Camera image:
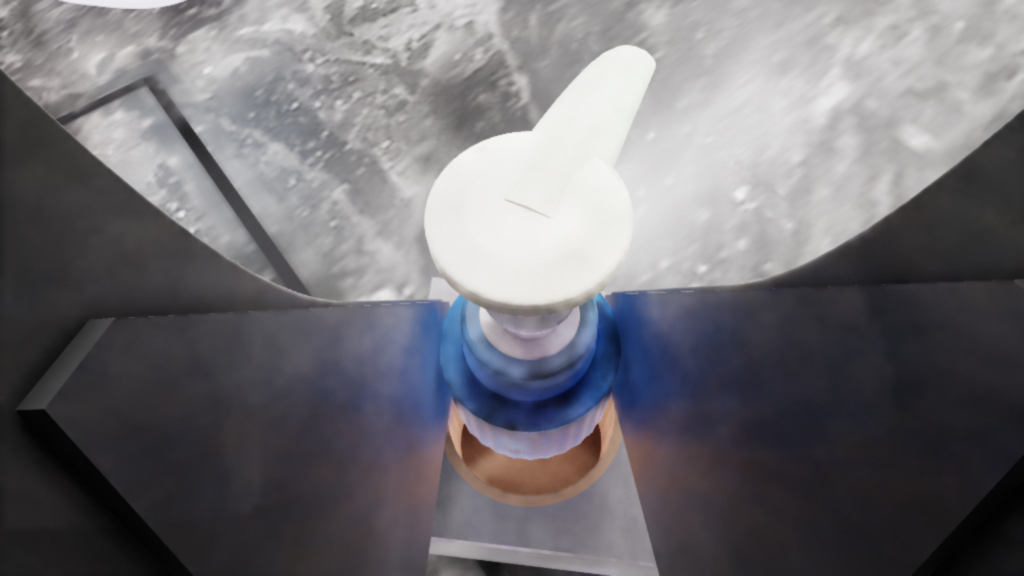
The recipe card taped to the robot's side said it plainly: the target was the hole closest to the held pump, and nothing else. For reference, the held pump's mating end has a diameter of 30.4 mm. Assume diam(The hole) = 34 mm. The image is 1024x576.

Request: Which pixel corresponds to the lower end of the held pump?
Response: (531, 381)
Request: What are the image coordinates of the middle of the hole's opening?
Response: (531, 408)
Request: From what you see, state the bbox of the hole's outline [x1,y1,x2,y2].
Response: [448, 332, 614, 494]
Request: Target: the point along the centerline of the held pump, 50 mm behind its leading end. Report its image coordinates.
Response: (529, 243)
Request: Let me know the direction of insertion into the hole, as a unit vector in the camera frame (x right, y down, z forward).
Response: [0.03, 0.47, 0.88]
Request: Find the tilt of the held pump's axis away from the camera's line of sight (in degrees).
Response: 19°
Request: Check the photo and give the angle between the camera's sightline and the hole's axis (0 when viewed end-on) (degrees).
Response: 17°
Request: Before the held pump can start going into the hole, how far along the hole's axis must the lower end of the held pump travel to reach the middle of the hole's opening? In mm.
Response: 8 mm
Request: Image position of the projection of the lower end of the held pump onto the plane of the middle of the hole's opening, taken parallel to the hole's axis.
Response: (531, 394)
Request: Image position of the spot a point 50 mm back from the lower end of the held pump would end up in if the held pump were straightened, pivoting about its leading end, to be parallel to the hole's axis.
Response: (531, 244)
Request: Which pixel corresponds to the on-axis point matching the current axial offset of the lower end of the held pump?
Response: (531, 396)
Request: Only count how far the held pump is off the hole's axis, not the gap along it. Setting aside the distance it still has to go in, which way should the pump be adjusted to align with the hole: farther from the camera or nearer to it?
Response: Nearer
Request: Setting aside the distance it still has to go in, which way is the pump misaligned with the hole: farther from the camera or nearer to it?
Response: Farther
